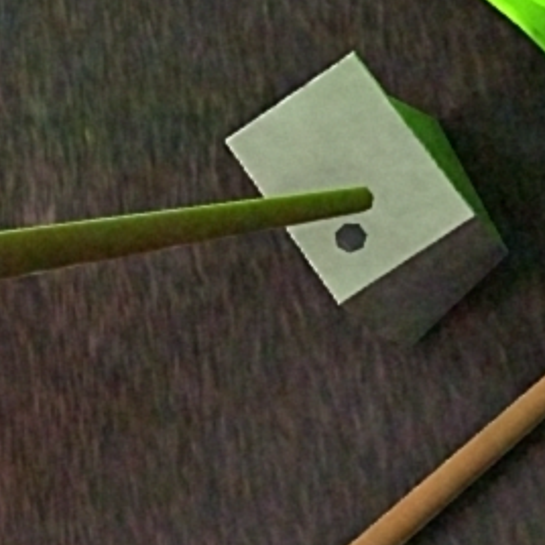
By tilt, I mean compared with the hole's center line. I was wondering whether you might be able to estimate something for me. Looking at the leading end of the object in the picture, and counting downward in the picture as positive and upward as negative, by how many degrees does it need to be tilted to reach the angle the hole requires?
+14.3°
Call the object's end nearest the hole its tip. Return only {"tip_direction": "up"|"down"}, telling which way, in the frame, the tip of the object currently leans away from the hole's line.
{"tip_direction": "up"}
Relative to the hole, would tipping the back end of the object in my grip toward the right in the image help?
Yes
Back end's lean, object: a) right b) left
b
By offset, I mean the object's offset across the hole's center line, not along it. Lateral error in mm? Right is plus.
6.8 mm
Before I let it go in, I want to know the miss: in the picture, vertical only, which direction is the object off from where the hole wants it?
Up
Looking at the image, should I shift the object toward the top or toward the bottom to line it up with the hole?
Shift it toward the bottom of the image.
